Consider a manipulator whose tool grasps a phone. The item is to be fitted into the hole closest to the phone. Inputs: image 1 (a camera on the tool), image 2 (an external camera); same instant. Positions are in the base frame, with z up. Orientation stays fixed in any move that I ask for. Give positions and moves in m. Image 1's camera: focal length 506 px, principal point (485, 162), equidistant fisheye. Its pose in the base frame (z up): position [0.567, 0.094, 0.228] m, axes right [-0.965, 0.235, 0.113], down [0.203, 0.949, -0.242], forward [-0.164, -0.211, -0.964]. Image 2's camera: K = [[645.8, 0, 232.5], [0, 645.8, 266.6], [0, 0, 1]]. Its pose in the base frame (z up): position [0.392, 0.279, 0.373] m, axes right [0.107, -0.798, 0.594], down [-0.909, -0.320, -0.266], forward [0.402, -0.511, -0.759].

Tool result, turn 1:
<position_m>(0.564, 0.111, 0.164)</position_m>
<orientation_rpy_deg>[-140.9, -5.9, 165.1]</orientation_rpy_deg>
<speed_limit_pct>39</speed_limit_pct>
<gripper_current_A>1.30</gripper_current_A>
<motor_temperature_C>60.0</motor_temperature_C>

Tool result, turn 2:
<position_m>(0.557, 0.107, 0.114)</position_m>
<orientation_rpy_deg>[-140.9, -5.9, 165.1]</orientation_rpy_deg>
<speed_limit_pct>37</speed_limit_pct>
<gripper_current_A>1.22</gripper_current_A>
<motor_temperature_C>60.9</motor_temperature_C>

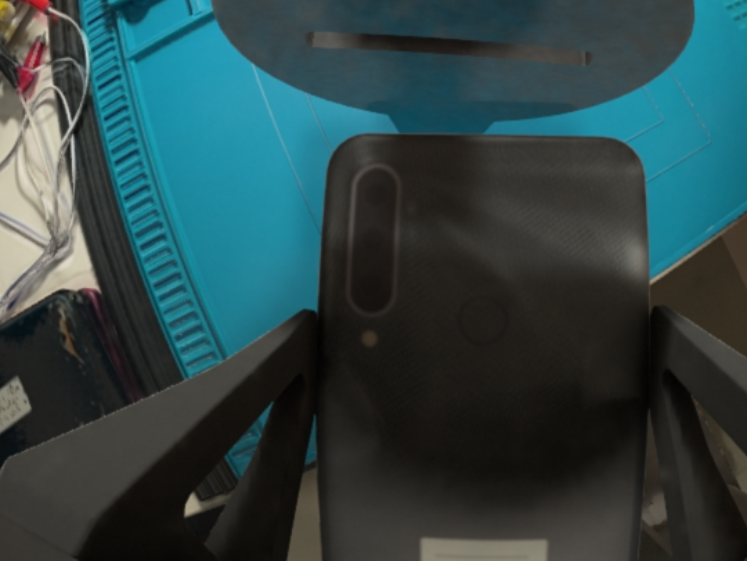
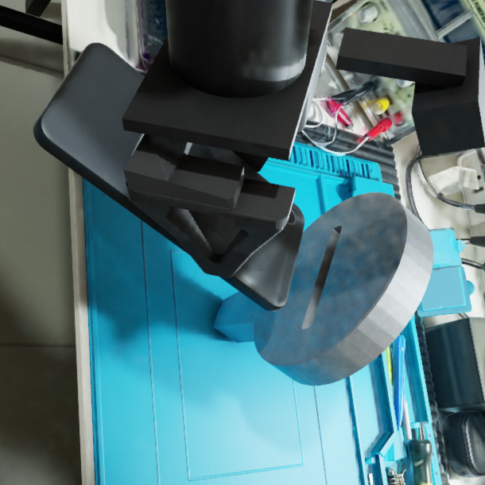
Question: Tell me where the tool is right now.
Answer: (0.557, 0.107, 0.114)

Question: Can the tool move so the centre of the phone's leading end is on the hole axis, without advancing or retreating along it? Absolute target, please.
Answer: (0.566, 0.104, 0.111)
